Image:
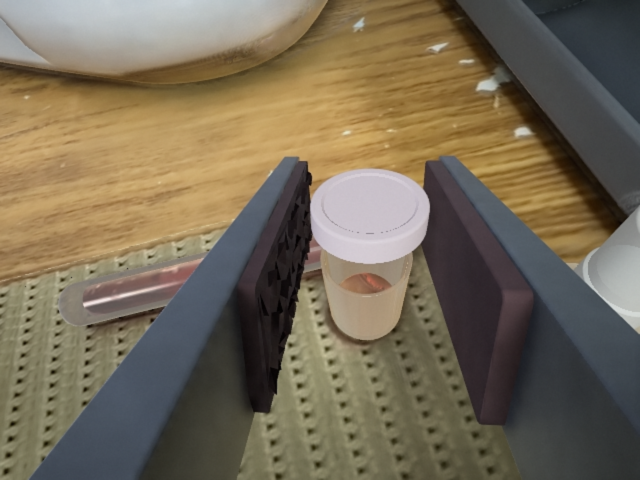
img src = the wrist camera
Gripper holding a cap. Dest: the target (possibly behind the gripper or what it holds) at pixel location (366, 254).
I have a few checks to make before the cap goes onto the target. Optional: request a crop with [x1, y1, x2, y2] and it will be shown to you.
[250, 160, 450, 360]
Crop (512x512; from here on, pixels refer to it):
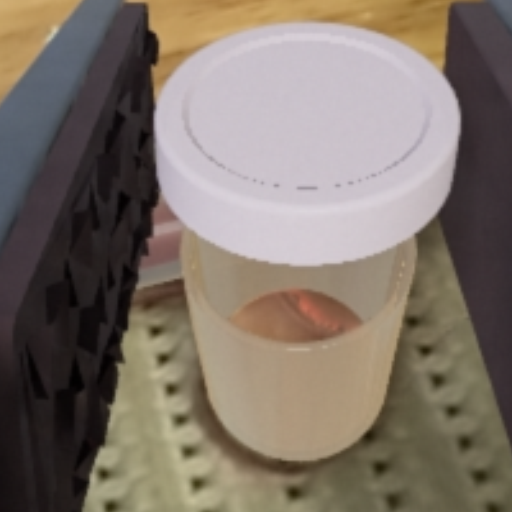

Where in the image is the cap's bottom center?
[303, 160]

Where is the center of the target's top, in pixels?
[296, 242]

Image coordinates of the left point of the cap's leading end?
[156, 156]

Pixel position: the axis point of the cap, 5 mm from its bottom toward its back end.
[304, 111]

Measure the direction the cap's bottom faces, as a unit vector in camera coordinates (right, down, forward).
[0.06, 0.72, 0.69]

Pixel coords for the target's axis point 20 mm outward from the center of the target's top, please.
[300, 108]

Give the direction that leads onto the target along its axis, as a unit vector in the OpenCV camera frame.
[0.08, 0.53, 0.84]

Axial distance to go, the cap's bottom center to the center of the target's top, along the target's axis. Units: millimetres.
13 mm

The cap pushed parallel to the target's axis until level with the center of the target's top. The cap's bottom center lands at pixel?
[300, 241]

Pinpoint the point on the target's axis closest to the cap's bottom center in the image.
[299, 161]

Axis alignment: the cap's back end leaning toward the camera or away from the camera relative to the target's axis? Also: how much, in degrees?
away, 14 degrees

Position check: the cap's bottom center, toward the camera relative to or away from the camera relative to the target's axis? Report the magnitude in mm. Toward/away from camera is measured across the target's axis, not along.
0 mm

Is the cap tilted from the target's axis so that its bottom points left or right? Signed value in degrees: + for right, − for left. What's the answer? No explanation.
0
